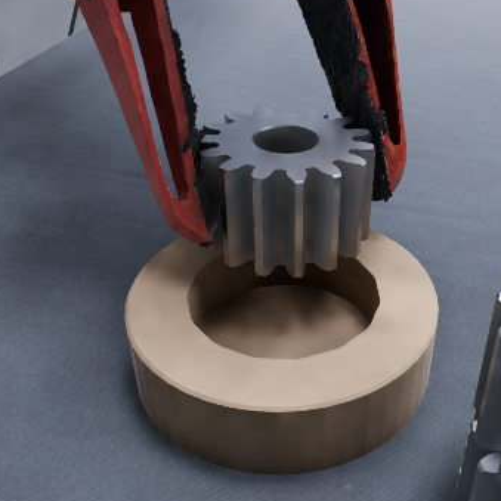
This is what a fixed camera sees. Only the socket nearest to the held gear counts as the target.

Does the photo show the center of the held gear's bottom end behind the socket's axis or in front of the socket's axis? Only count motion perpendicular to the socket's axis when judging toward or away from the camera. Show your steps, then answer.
Lower end at [286, 229], socket at [284, 292]
Gap along the axis ≈ 3.8 mm
Pushed straight in, it lands at [286, 242]
Its miss has a component of 50.0 px away from the viewer
Scale that way ≈ 2.4 px/mm
Offset = 50.0 / 2.4 = 20.8 mm
Answer: behind

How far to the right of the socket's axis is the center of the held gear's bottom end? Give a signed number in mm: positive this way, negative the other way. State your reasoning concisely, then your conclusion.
Lower end at [286, 229], socket at [284, 292]
Gap along the axis ≈ 3.8 mm
Pushed straight in, it lands at [286, 242]
Its miss has a component of 2.4 px to the right
Scale that way ≈ 4.07 px/mm
Offset = 2.4 / 4.07 = 0.6 mm
Answer: 0.6
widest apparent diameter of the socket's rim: 191 px
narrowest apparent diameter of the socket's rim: 119 px
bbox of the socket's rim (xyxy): [188, 238, 378, 358]
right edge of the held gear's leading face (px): [368, 229]
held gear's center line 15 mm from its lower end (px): [285, 177]
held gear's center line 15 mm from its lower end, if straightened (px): [285, 178]
